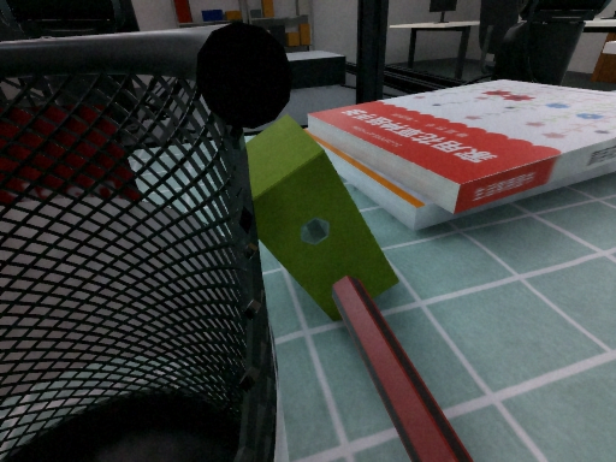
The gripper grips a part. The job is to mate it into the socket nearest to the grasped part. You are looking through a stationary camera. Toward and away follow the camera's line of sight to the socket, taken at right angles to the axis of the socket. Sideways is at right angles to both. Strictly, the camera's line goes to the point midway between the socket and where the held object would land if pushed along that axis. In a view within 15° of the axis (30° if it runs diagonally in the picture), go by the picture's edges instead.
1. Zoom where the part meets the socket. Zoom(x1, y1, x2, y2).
zoom(240, 160, 500, 420)
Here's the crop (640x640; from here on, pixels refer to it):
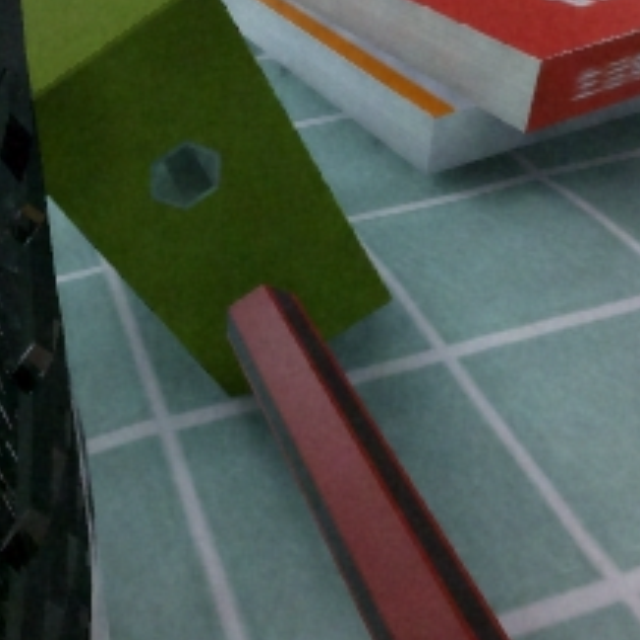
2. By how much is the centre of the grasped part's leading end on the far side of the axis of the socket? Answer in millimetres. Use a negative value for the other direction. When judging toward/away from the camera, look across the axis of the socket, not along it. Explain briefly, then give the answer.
Leading end at (260, 315), socket at (185, 176)
Gap along the axis ≈ 24.5 mm
Pushed straight in, it lands at (188, 185)
Its miss has a component of 10.0 px to the far side
Scale that way ≈ 6.45 px/mm
Offset = 10.0 / 6.45 = 1.6 mm
Final answer: 1.6
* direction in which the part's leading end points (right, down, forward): [-0.27, -0.51, 0.82]
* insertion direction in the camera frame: [-0.27, -0.51, 0.81]
